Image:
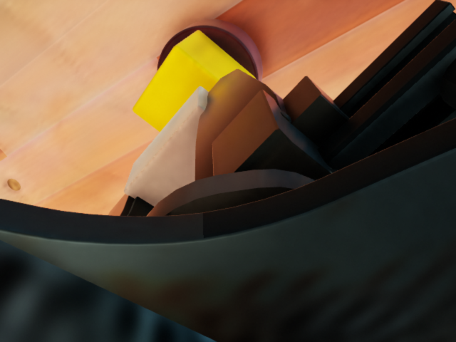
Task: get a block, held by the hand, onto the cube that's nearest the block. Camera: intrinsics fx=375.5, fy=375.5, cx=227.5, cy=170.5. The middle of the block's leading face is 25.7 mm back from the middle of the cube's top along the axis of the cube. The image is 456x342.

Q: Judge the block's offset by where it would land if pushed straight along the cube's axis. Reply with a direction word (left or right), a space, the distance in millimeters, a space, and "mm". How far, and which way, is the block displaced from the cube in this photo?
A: right 13 mm

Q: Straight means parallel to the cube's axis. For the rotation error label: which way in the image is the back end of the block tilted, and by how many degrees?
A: Right, 13°

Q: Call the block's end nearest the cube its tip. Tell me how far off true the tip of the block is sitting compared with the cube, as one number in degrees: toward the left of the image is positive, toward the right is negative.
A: 13°

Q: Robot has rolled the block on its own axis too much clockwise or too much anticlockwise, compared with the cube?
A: clockwise

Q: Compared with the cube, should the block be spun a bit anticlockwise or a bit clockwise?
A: anticlockwise

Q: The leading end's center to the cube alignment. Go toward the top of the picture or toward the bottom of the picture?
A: up

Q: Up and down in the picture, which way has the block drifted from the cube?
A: Down

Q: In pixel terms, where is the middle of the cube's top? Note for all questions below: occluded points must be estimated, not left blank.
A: (186, 107)

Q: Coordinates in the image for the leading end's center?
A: (207, 157)

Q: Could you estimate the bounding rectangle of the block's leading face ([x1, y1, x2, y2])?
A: [132, 84, 282, 218]

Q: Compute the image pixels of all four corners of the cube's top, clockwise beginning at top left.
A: (174, 43), (247, 104), (196, 162), (129, 110)

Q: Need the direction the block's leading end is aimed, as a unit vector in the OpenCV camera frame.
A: [-0.05, -0.50, 0.87]

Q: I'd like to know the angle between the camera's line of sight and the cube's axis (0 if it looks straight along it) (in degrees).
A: 27°

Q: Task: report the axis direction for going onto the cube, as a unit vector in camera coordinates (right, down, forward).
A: [0.18, -0.50, 0.85]

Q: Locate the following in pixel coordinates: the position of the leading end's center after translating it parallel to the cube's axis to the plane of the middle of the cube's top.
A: (225, 120)

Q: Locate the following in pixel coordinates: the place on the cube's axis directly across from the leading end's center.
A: (159, 141)
